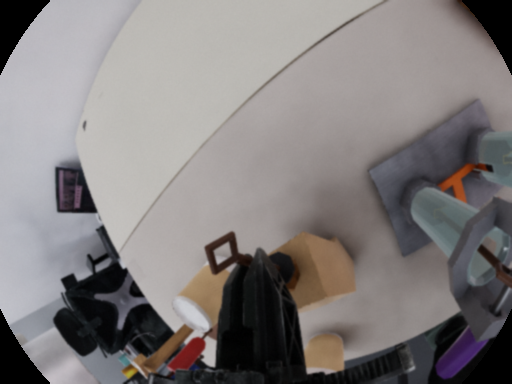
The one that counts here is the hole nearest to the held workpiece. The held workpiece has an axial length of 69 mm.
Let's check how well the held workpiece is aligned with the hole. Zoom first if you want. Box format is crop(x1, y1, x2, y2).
crop(140, 130, 360, 350)
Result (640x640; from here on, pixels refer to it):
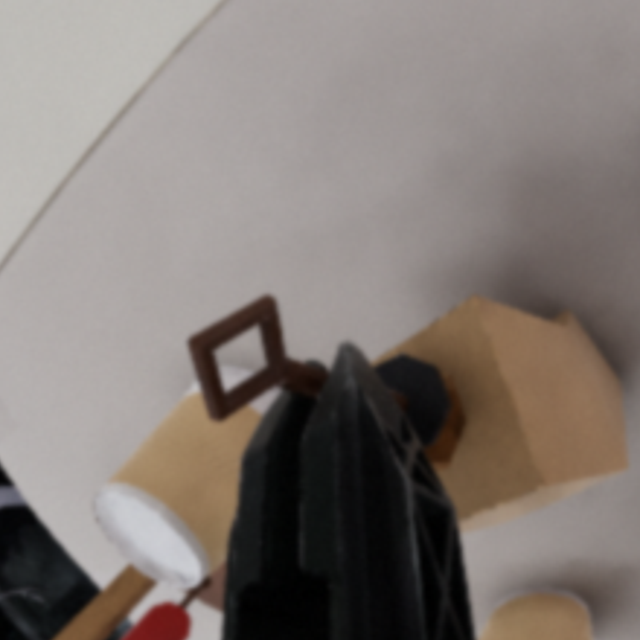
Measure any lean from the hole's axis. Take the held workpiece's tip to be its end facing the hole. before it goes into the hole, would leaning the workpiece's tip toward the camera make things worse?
no
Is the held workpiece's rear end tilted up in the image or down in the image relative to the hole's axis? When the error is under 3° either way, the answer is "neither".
up
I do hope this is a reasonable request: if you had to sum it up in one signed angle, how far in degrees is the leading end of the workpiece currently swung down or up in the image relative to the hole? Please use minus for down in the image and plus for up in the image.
-4°
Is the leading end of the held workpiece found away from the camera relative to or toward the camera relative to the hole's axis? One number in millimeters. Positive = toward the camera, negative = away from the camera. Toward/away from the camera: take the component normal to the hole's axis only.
3
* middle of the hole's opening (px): (414, 422)
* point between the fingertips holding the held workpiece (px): (336, 350)
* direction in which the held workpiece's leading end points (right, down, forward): [0.54, 0.45, 0.71]
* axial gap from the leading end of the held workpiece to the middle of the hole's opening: 8 mm
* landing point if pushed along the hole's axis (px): (423, 408)
